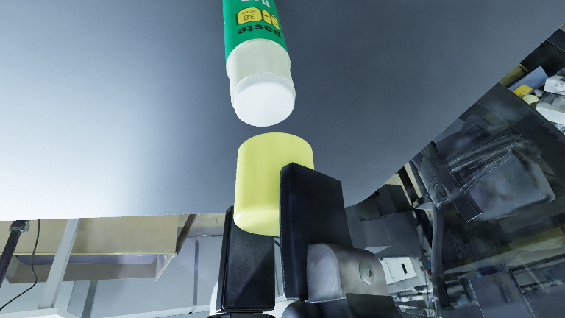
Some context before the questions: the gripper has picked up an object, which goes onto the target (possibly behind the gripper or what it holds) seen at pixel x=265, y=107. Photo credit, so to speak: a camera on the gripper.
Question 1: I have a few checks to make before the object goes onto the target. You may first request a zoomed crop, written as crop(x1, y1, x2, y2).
crop(170, 60, 380, 270)
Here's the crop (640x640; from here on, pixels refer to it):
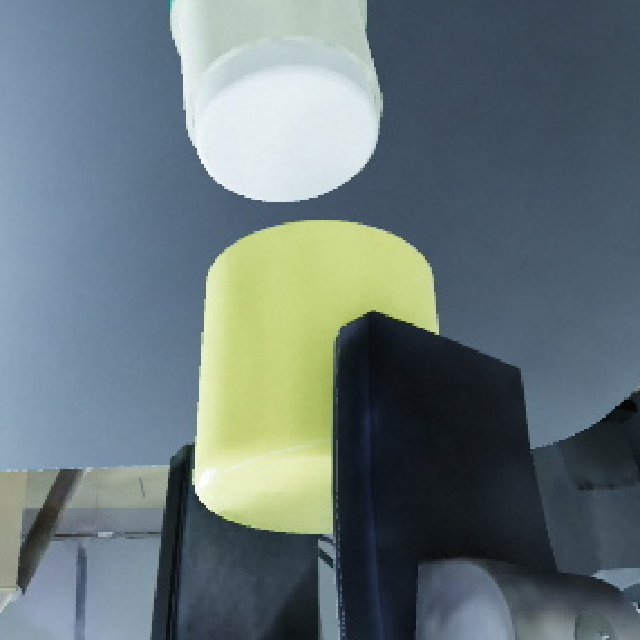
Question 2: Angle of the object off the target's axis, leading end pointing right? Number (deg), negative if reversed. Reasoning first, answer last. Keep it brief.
Leading end at (320, 289)
20 mm back along its center line: (322, 425)
If it were straight, that would be at (342, 422)
The difference has a component of 19.8 px left
At about 8.11 px/mm, that's 19.8 / 8.11 = 2.4 mm
Its tail end leans asin(2.4 / 20) = 7° that way, so its leading end points right
Final answer: 7
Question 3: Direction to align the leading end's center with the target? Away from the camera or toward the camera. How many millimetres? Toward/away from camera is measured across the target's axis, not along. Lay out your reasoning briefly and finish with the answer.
Leading end at (320, 289), target at (289, 143)
Gap along the axis ≈ 15.7 mm
Pushed straight on, it lands at (306, 203)
Its miss has a component of 61.9 px away from the camera
Scale that way ≈ 4.89 px/mm
Offset = 61.9 / 4.89 = 12.7 mm
Final answer: 12.7 mm toward
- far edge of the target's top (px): (299, 203)
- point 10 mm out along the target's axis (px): (298, 199)
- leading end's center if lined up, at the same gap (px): (304, 233)
